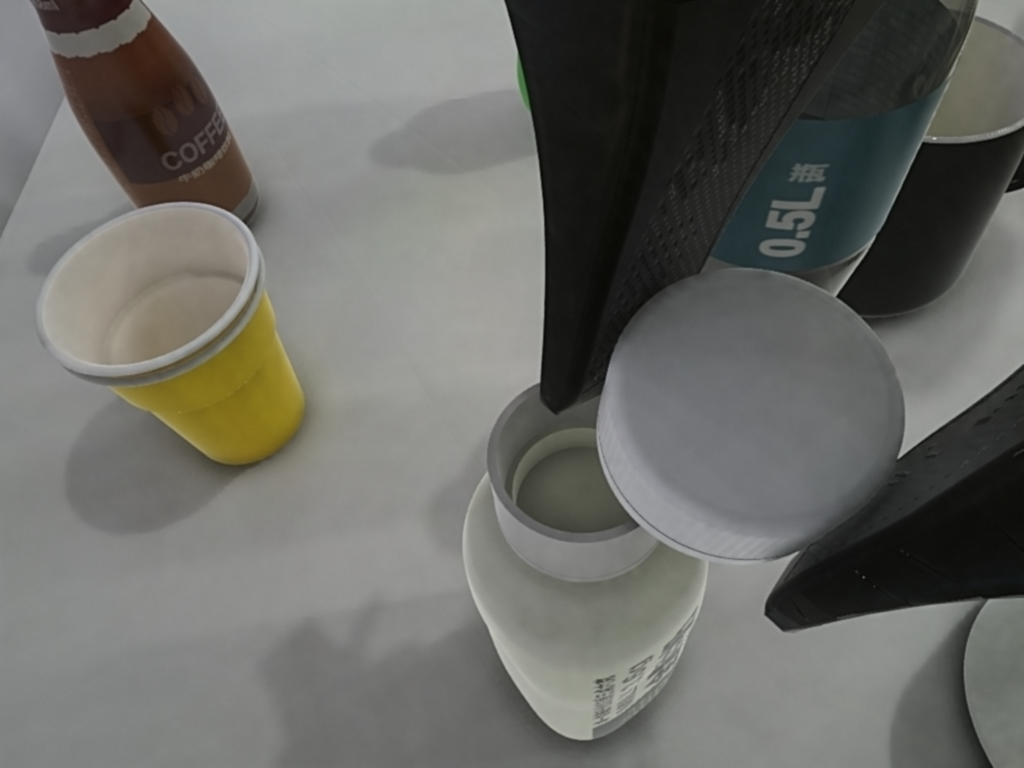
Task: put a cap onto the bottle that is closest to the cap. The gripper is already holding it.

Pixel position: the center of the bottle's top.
[581, 452]
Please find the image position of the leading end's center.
[725, 434]
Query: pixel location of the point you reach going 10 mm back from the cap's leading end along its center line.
[741, 410]
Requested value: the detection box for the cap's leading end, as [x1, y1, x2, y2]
[596, 322, 857, 564]
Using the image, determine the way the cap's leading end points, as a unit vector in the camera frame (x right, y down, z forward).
[0.04, 0.40, 0.91]
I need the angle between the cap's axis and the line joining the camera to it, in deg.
24
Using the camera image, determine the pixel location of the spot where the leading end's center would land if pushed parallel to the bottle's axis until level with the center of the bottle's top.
[711, 476]
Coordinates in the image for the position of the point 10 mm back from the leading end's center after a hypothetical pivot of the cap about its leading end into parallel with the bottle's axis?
[736, 399]
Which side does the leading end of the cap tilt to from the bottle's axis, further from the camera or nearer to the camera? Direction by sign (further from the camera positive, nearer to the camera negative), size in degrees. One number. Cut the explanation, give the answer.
+9
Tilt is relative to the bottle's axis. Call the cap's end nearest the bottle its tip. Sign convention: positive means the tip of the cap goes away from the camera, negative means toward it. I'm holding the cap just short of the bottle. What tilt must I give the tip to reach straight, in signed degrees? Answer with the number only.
-9
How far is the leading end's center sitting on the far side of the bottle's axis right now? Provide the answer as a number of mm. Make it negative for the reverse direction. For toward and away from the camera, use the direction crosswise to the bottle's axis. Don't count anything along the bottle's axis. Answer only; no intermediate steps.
-0.8
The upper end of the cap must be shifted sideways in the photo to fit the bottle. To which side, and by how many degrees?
Left, 5°
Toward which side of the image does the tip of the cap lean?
Left
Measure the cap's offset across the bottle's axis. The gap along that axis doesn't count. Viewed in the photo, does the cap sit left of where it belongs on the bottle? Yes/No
No
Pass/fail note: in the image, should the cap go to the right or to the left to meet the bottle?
To the left
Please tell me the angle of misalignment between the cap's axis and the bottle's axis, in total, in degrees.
10
